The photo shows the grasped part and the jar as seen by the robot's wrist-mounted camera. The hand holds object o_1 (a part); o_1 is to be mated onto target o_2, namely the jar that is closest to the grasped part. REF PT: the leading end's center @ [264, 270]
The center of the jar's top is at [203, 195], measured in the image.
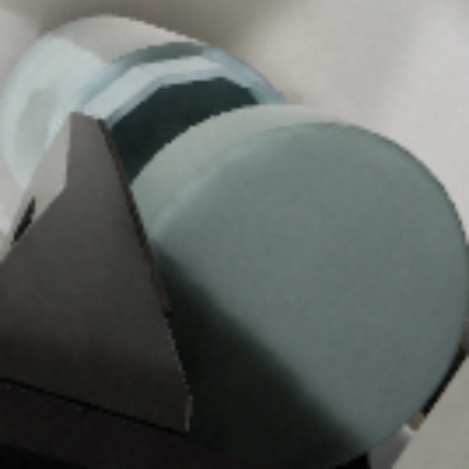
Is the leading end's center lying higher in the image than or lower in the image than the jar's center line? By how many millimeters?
4.5 mm lower
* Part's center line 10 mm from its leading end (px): [293, 294]
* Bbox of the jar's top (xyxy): [79, 70, 321, 316]
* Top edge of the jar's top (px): [201, 66]
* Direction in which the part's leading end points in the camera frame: [-0.33, -0.32, 0.89]
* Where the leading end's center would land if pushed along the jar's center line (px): [209, 225]
